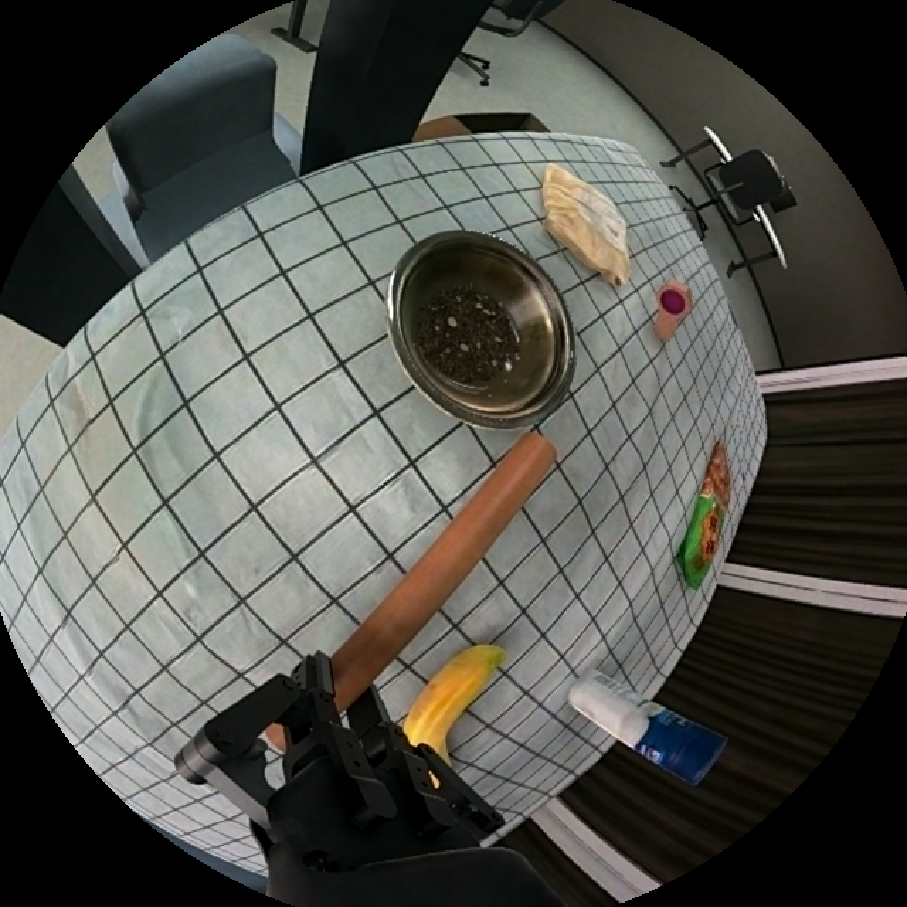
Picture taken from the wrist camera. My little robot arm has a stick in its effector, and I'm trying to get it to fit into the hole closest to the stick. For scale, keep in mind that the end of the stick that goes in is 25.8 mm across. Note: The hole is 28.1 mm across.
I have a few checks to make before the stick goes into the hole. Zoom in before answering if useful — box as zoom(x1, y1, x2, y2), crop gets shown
zoom(390, 250, 810, 670)
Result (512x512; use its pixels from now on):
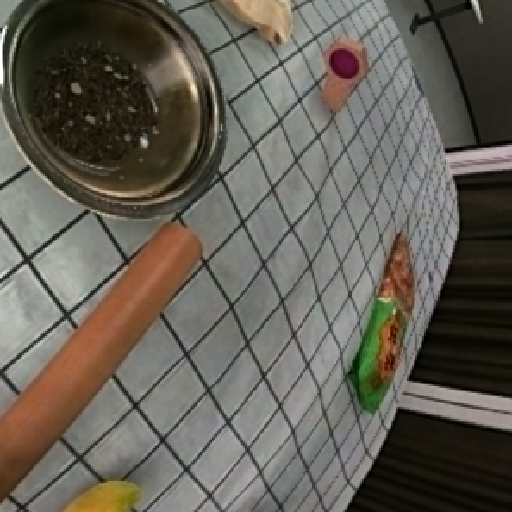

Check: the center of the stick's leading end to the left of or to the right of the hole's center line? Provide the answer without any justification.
Left

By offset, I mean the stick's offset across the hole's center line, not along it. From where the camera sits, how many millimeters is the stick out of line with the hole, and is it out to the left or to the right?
7.4 mm, to the left

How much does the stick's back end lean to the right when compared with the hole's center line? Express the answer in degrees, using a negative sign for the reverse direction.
+5

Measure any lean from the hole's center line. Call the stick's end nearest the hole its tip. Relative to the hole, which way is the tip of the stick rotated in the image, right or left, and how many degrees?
Left, 5 degrees
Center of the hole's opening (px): (343, 64)
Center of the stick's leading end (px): (182, 239)
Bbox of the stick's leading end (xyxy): [161, 221, 204, 257]
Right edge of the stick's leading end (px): (203, 254)
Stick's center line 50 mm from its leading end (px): (124, 315)
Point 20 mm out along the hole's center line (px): (338, 71)
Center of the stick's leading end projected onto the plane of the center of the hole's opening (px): (336, 60)
